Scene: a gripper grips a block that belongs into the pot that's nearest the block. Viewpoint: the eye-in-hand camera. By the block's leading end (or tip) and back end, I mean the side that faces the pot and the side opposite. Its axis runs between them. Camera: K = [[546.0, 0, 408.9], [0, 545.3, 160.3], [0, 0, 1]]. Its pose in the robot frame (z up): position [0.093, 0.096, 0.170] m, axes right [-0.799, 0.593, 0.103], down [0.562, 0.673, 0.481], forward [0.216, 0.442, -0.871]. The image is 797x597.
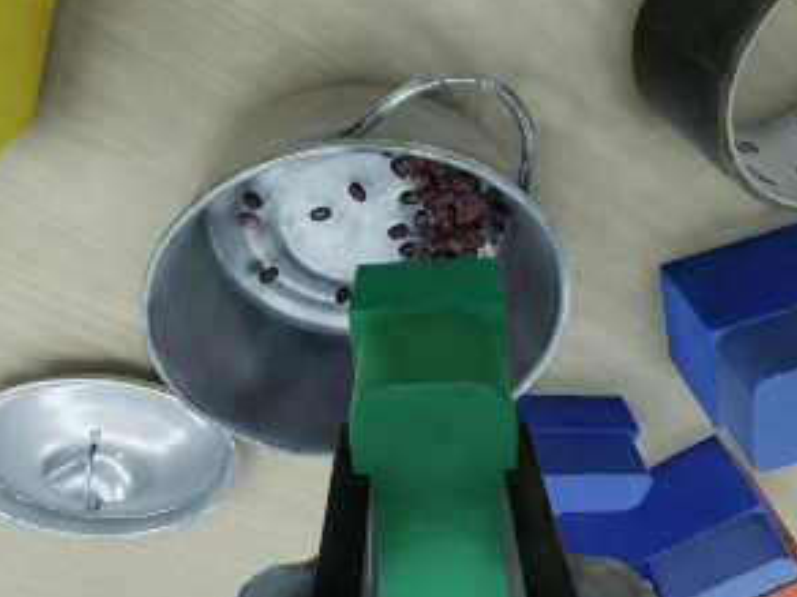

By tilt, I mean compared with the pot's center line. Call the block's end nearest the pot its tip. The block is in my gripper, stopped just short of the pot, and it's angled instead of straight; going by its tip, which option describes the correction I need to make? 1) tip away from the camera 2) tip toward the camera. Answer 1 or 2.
2

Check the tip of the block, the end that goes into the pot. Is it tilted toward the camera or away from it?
Away from it

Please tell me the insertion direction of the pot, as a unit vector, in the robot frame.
[0.00, 0.00, -1.00]

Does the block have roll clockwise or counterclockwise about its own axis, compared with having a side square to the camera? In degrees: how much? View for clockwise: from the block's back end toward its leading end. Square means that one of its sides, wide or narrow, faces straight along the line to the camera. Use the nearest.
counterclockwise, 0.5 degrees

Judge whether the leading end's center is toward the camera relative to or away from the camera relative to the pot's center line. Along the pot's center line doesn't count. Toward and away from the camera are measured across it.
toward

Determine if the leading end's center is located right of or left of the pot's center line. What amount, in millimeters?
right, 16 mm

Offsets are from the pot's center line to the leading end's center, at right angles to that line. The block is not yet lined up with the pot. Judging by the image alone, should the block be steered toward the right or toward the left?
Toward the left

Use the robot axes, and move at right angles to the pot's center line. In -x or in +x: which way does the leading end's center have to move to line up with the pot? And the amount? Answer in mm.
+x, 17 mm

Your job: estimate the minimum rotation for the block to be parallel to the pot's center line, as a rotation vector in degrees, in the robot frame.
[-13, 2, 0]

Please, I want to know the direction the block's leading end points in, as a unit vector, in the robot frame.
[0.03, 0.22, -0.98]

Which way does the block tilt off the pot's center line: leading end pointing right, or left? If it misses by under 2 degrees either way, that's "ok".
right

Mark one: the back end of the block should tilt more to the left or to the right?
right
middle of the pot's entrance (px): (364, 331)
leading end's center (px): (431, 375)
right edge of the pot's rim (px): (563, 306)
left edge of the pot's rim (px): (156, 356)
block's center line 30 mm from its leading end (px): (436, 481)
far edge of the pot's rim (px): (381, 454)
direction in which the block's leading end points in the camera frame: [0.00, -0.31, 0.95]
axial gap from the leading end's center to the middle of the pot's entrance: 23 mm
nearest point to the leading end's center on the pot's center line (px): (367, 401)
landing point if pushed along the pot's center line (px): (419, 307)
